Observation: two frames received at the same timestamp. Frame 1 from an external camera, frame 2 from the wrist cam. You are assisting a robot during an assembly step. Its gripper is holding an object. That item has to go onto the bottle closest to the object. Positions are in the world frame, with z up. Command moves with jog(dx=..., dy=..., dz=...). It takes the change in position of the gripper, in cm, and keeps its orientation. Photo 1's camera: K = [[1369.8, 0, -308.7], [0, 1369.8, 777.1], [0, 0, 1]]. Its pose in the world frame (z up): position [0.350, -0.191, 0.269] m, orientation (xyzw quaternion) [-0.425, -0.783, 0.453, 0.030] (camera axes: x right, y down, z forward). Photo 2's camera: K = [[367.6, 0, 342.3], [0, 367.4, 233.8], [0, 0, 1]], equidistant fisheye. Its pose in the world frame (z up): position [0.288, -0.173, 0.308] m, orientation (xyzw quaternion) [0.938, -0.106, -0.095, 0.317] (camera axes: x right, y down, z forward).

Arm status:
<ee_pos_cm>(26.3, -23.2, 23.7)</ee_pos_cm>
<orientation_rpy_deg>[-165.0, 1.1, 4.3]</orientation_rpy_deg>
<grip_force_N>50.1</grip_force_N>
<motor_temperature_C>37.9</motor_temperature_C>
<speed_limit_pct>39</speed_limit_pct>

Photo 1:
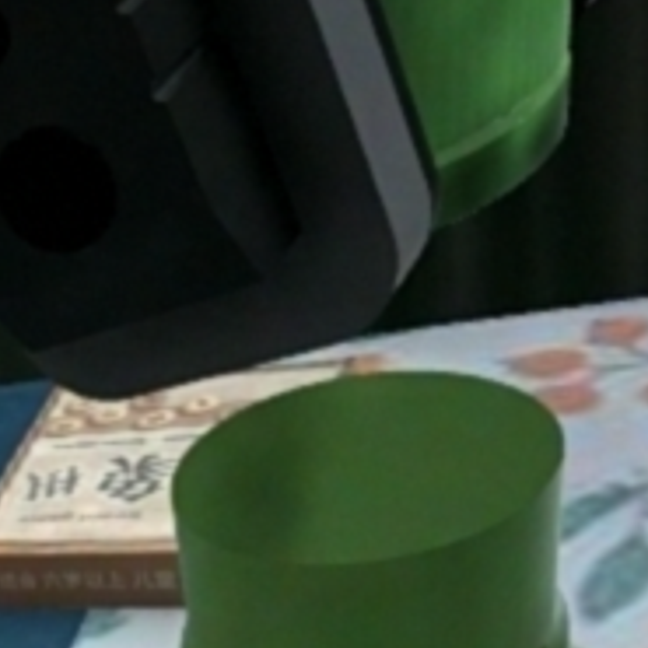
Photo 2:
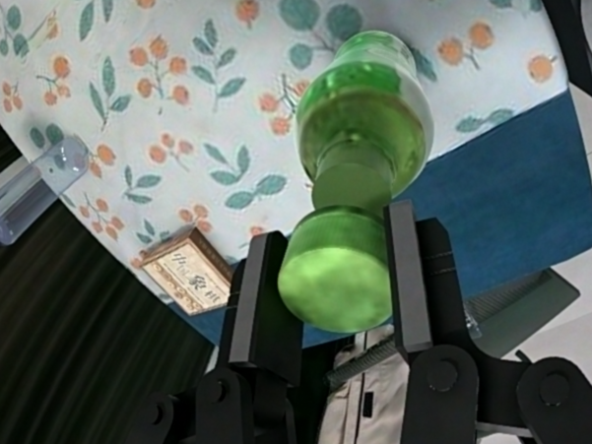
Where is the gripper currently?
(26.3, -23.2, 23.7)
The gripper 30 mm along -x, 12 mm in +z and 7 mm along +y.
jog(dx=-3.0, dy=0.7, dz=1.2)
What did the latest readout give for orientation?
[-165.0, 1.1, 4.3]
